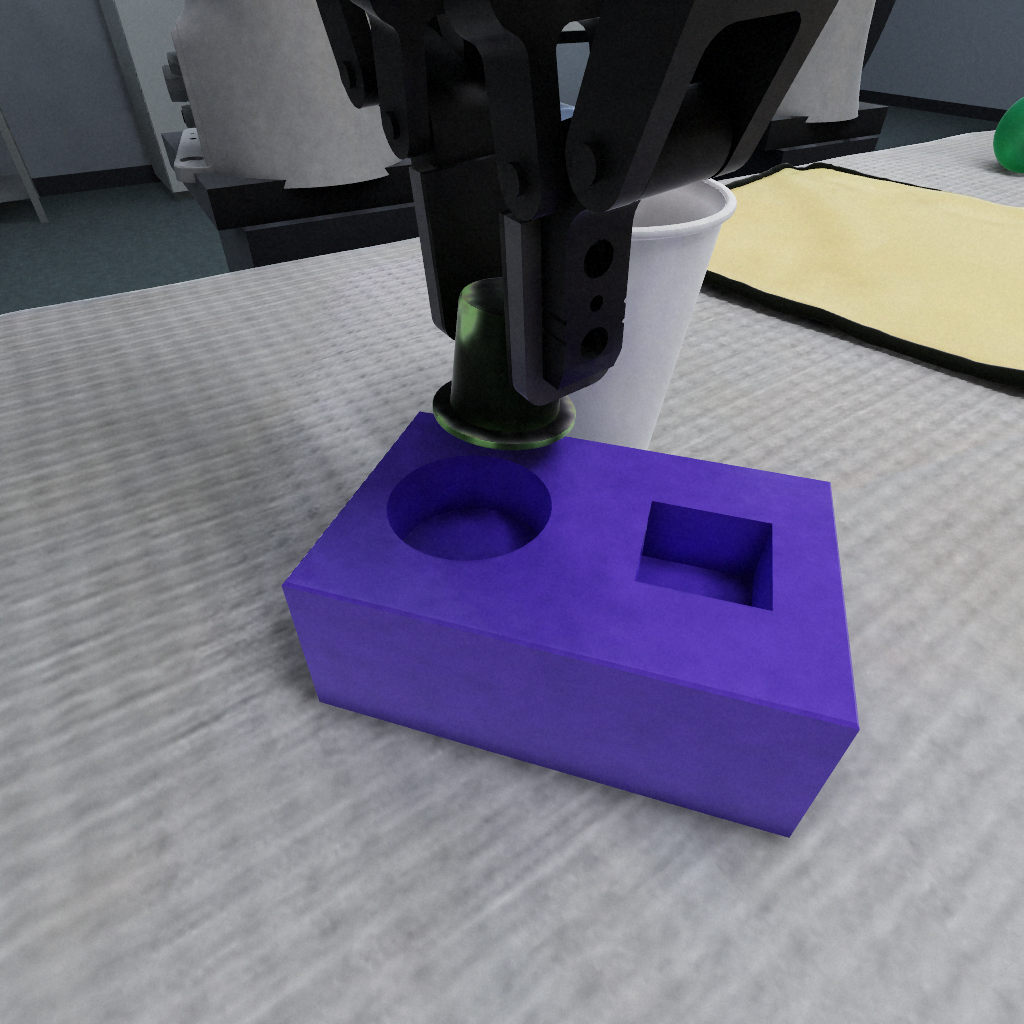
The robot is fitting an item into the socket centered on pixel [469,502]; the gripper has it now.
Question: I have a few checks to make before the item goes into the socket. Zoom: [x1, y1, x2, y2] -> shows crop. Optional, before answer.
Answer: [310, 240, 700, 630]
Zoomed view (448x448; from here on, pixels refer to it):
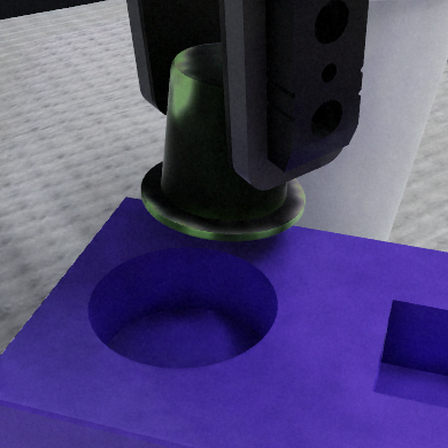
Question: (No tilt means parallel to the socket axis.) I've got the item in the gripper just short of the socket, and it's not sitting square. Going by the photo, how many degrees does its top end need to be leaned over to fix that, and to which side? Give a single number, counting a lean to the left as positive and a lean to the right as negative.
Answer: 4.6°
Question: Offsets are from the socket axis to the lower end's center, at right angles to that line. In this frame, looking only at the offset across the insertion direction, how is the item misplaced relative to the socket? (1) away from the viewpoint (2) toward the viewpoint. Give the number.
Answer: 1
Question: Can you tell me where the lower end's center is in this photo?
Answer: (223, 197)
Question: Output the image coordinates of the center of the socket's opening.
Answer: (183, 302)
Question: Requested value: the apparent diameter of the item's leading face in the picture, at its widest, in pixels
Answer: 164
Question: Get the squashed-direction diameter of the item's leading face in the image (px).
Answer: 82
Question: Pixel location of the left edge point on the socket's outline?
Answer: (88, 304)
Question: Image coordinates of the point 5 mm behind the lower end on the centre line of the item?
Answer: (225, 175)
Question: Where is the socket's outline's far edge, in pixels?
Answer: (184, 247)
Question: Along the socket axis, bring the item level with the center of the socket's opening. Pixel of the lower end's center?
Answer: (223, 237)
